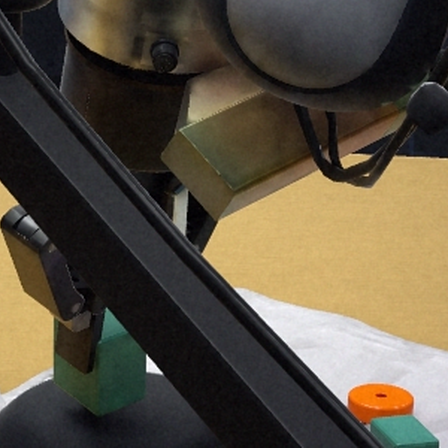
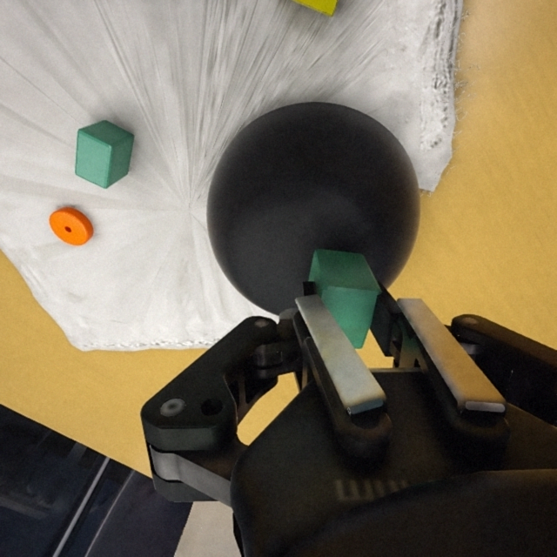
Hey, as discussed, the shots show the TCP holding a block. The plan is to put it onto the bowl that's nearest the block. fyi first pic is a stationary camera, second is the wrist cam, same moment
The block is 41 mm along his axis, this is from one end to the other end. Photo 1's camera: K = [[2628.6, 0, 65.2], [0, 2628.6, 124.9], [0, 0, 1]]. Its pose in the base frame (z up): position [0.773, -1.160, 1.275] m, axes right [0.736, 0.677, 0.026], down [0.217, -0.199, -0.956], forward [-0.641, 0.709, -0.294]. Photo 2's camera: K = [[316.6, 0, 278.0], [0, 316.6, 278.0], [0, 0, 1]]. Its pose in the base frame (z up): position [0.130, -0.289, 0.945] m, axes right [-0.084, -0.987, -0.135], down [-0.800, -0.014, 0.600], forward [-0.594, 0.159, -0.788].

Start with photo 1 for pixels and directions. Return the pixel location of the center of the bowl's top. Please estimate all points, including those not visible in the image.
(123, 405)

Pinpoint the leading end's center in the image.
(99, 391)

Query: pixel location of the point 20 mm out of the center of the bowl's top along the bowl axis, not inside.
(124, 366)

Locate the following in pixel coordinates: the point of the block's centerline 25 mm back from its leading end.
(99, 346)

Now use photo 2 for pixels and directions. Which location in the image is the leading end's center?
(332, 277)

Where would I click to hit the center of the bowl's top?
(303, 266)

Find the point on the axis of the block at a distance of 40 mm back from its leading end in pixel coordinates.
(344, 318)

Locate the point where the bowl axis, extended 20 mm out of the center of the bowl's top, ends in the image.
(301, 285)

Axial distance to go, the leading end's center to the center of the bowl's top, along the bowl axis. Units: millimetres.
12.7 mm

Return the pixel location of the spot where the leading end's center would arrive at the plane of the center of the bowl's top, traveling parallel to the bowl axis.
(332, 265)

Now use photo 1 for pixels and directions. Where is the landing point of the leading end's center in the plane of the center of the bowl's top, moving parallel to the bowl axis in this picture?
(98, 416)

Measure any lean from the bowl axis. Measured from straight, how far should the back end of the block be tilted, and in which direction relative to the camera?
10°, away from the camera

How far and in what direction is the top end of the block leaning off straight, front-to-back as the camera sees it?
10° toward the camera

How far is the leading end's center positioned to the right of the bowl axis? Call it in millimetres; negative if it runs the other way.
-11.7

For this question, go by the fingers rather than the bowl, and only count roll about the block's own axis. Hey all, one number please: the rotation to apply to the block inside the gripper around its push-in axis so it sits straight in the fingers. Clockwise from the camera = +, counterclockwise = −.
-8°

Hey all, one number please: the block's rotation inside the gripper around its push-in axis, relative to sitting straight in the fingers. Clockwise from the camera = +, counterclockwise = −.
8°

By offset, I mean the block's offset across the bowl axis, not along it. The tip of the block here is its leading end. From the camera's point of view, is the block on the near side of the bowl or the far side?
The near side.

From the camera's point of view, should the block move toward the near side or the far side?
Toward the far side.

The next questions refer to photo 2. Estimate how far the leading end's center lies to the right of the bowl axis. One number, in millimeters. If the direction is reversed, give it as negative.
18.4

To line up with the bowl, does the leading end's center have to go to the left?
yes

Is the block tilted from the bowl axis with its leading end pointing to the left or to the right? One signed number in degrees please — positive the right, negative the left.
-8

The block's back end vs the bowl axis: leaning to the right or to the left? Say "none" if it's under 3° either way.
right
